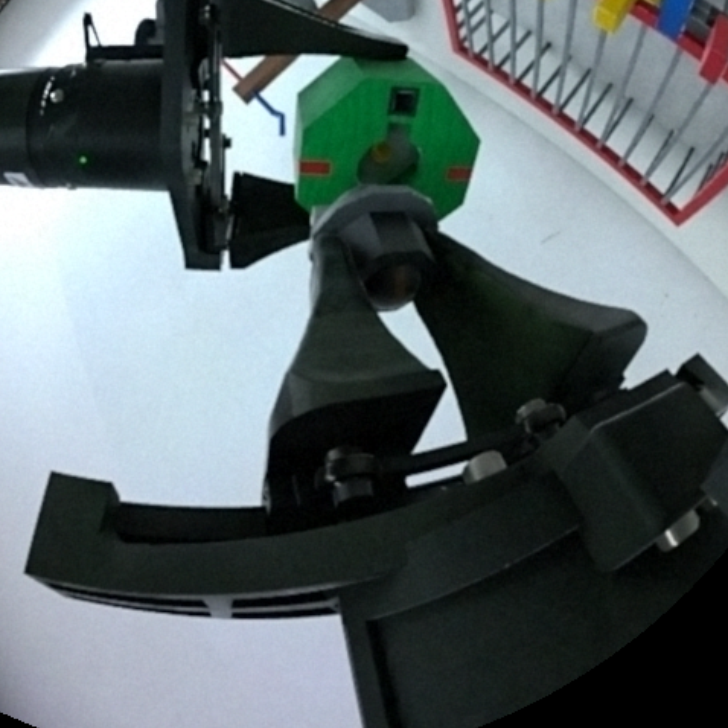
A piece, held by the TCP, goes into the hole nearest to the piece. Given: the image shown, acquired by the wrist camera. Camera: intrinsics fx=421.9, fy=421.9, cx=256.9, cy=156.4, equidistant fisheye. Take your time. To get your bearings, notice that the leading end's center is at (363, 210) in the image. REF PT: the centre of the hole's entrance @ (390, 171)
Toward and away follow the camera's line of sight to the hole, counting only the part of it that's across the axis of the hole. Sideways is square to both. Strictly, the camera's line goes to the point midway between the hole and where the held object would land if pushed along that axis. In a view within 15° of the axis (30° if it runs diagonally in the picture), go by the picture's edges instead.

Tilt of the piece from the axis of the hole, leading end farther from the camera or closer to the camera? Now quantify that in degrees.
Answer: 8 degrees closer
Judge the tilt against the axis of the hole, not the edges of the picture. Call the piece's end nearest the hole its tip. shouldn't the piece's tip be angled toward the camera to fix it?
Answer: no
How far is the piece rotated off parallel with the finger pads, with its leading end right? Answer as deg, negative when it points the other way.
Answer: 0
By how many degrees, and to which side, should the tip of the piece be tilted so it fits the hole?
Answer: 2° to the right
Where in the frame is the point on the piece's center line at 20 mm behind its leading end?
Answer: (379, 254)
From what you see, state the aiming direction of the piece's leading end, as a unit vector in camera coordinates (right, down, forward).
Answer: [-0.06, -0.54, 0.84]
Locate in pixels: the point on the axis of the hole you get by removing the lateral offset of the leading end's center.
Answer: (401, 193)
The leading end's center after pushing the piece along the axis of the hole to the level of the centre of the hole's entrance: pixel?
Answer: (355, 186)
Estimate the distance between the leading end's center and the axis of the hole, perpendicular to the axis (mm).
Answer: 13.7
